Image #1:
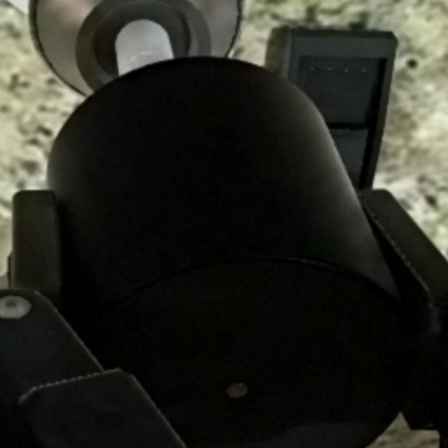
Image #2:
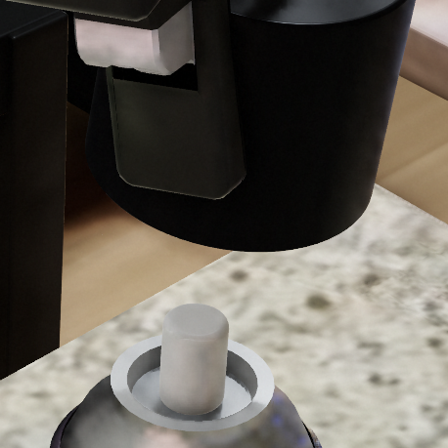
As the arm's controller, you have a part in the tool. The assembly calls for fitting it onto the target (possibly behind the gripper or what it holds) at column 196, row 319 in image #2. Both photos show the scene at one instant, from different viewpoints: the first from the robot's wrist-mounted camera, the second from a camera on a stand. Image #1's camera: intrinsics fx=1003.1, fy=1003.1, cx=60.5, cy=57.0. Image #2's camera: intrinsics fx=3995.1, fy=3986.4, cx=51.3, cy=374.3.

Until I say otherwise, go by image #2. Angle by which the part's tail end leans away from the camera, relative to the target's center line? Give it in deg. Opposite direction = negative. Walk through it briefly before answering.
If it were straight, the part would be seen about 56° from end-on
It's seen about 55° from end-on
Its tail end leans 56 - 55 = 1° toward the camera, so its leading end points away from the camera
Answer: -1

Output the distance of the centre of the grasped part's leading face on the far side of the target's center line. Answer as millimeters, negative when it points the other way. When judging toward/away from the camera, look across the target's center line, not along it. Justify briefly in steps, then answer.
Image #2: leading end at (229, 164), target at (196, 319)
Image #1: leading end at (188, 175), target at (149, 79)
Let g be the gap along the axis, d the offset away from image #2's camera, and s the offset to the right in image #2
s ≈ 4.0 mm
In image #2 it looks 27.6 mm out along the axis: 0.81 g + 0.59 d = 27.6
In image #1 it looks 3.8 mm across the axis (right is positive): 0.97 d + 0.25 s = 3.8
Solving: g = 32.0 mm, d = 2.9 mm
Answer: +2.9

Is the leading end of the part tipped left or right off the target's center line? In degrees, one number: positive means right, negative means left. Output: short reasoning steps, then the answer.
Leading end at (229, 164)
30 mm back along its center line: (256, 23)
If it were straight, that would be at (238, 19)
The difference has a component of 18.3 px right
At about 5.84 px/mm, that's 18.3 / 5.84 = 3.1 mm
Its tail end leans asin(3.1 / 30) = 6° that way, so its leading end points left
Answer: -6
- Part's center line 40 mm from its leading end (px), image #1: (229, 349)
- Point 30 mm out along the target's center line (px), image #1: (163, 158)
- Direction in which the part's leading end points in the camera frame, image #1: [-0.04, -0.54, 0.84]
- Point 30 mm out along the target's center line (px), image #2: (205, 182)
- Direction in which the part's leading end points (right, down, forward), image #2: [-0.13, 0.78, 0.62]
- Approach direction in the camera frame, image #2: [-0.03, 0.80, 0.60]
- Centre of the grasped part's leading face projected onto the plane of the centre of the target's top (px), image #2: (219, 311)
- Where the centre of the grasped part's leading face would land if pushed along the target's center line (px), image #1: (169, 89)
